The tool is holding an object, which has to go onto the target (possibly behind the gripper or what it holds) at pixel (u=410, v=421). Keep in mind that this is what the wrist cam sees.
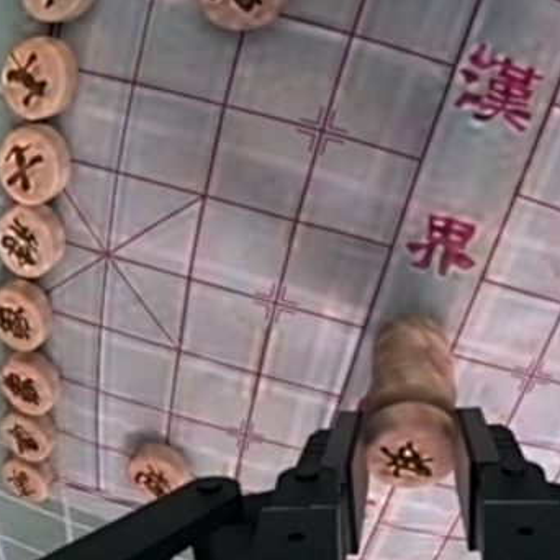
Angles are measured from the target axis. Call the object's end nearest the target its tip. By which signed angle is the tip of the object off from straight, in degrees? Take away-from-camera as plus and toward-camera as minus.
-8°
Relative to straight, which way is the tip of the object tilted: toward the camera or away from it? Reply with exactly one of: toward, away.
toward
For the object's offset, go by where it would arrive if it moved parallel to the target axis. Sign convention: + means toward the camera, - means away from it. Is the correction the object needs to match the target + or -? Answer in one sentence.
The correction is +.
